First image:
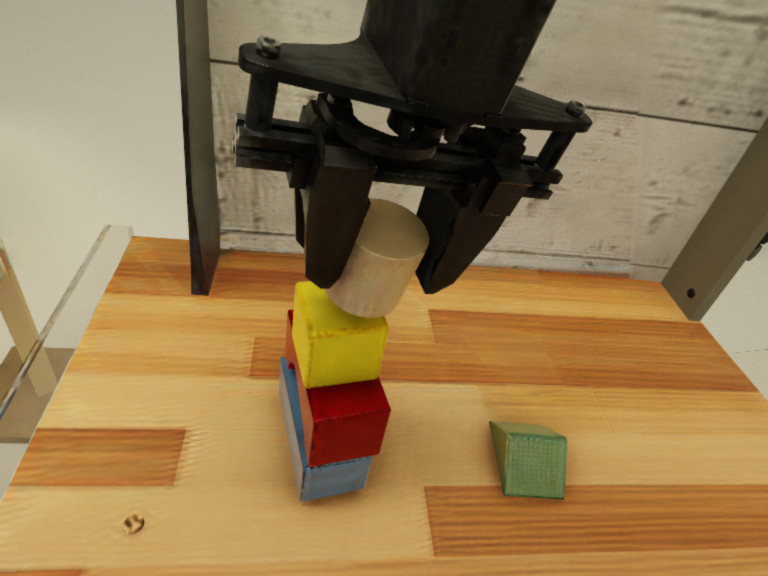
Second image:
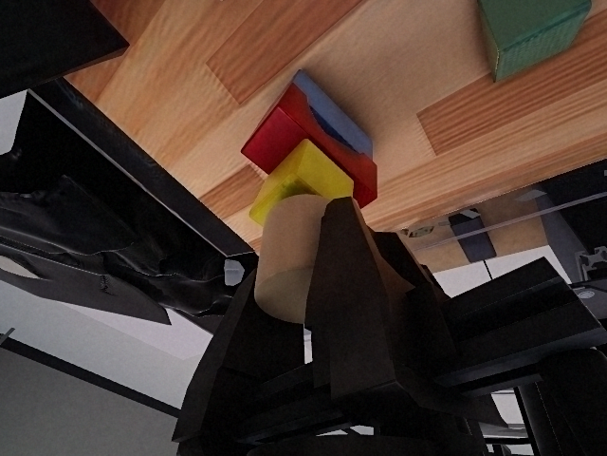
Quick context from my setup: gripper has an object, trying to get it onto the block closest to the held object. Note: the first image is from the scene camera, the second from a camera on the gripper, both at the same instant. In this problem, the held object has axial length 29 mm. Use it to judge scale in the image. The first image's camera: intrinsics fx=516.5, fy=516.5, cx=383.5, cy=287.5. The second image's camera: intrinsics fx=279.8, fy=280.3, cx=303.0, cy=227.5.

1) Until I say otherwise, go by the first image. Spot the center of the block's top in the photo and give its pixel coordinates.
[340, 302]

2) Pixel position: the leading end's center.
[361, 287]

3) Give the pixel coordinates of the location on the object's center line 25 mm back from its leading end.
[383, 235]

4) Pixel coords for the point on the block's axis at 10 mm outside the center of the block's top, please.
[343, 281]

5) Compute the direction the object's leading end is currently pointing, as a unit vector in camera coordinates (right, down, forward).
[-0.31, 0.66, 0.68]

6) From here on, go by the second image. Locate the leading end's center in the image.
[305, 227]

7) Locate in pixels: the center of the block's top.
[296, 221]

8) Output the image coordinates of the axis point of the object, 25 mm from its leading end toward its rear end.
[307, 287]

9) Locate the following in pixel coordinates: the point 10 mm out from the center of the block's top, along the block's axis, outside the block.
[290, 240]

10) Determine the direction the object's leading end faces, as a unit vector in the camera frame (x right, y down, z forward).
[-0.01, -0.69, 0.73]

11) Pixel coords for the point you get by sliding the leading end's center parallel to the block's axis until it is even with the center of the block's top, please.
[309, 213]

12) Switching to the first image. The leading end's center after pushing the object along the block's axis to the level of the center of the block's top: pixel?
[359, 302]

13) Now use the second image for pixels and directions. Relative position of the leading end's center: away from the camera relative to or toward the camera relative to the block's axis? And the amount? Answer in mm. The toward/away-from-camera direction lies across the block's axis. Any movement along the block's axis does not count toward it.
toward, 5.7 mm

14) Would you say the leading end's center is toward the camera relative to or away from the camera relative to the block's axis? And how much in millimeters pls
toward, 5.7 mm

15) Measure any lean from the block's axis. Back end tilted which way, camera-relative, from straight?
Toward the camera.

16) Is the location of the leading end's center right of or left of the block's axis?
right
